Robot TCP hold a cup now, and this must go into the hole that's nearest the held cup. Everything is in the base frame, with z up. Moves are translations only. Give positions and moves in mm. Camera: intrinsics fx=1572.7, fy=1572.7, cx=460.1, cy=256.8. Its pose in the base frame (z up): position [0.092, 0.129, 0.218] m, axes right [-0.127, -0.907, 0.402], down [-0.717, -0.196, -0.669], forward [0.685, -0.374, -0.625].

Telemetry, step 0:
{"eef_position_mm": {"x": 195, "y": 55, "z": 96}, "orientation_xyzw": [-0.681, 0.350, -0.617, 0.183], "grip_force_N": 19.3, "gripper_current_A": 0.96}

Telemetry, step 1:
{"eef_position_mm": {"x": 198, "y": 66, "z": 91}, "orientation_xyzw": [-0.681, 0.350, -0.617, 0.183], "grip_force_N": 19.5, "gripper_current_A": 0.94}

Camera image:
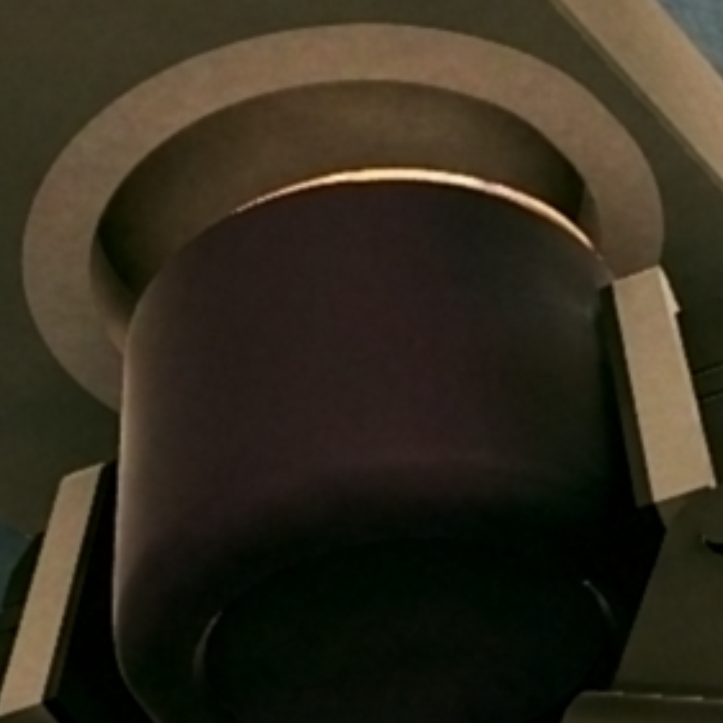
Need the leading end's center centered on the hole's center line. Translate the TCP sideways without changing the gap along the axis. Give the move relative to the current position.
{"x": 0, "y": 4, "z": 3}

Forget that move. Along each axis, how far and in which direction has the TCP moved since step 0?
{"x": 3, "y": 11, "z": -5}
